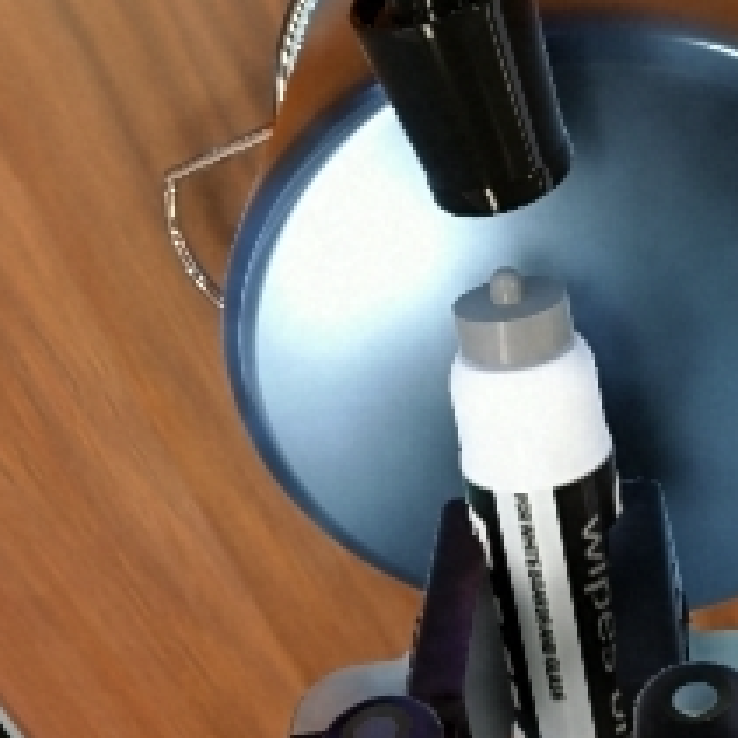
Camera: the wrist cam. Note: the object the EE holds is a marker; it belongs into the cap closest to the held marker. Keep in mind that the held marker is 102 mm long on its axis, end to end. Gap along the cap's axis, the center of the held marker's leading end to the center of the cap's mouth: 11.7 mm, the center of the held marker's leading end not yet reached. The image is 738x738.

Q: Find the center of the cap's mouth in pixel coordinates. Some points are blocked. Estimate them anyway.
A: (503, 177)
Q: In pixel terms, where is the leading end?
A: (503, 267)
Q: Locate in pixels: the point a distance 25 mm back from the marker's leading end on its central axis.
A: (539, 468)
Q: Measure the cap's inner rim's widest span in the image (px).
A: 134 px
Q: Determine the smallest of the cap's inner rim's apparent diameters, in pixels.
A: 63 px
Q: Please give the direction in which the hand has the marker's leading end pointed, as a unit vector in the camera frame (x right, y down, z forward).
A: [-0.16, -0.94, -0.28]
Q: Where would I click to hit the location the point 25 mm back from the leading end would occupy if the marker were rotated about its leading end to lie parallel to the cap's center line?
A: (566, 437)
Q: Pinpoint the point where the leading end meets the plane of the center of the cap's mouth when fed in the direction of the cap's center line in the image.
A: (471, 179)
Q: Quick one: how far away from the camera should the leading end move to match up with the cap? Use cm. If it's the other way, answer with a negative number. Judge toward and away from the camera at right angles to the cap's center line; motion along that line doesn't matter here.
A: -0.19
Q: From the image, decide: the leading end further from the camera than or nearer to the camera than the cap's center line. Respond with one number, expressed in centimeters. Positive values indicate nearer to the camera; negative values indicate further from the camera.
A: -0.19
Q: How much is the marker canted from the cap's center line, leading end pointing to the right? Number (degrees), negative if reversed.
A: 9
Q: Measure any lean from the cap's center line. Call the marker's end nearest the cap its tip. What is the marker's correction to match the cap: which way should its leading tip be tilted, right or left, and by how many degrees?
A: Left, 9 degrees
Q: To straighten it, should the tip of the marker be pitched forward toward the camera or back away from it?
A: The tip should be pitched forward toward the camera.
